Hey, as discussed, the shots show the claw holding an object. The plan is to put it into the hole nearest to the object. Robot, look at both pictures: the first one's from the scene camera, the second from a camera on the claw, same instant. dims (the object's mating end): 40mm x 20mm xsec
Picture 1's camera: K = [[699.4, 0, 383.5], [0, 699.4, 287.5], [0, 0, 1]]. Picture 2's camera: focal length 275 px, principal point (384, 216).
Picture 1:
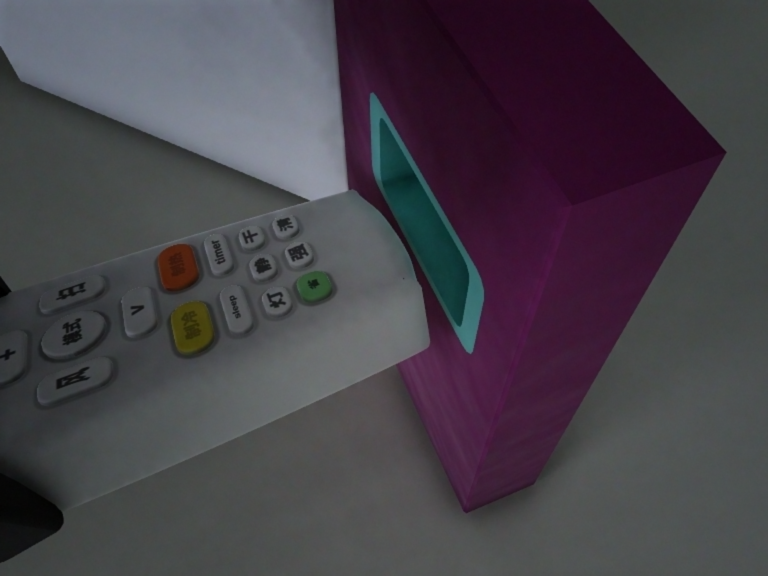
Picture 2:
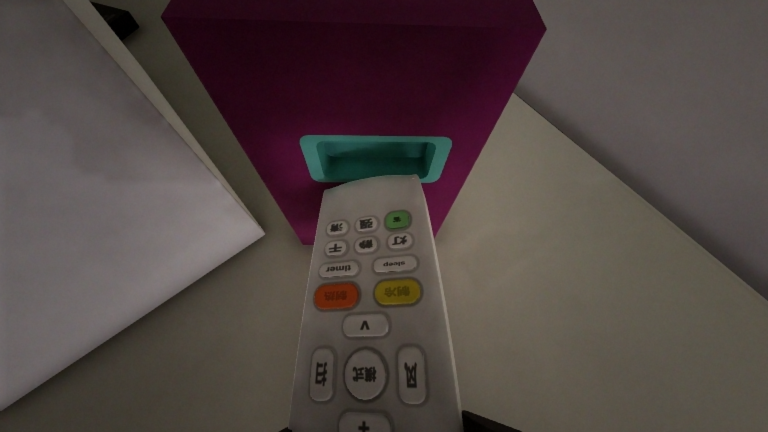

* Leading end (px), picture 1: (401, 260)
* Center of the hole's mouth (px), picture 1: (419, 221)
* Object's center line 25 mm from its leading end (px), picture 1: (290, 300)
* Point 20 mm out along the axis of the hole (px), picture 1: (325, 252)
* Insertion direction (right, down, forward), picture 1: [0.93, -0.33, 0.20]
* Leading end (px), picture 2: (375, 188)
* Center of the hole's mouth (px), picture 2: (376, 161)
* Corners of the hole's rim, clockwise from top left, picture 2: (314, 140), (437, 142), (426, 179), (324, 178)
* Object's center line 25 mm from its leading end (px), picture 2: (375, 245)
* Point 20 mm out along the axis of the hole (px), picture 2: (376, 208)
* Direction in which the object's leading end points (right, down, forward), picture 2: [-0.02, -0.90, 0.43]
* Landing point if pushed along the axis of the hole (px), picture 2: (375, 180)
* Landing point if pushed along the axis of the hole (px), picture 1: (417, 255)
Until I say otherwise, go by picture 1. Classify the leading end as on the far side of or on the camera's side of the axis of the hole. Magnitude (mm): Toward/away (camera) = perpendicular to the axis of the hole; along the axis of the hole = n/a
10.3 mm to the far side
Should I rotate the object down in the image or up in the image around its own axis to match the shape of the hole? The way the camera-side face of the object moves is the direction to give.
Down
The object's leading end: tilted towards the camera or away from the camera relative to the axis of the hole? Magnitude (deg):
1° towards
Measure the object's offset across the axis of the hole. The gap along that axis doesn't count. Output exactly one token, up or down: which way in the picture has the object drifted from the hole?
down
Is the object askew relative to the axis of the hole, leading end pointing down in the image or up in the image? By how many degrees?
1° up
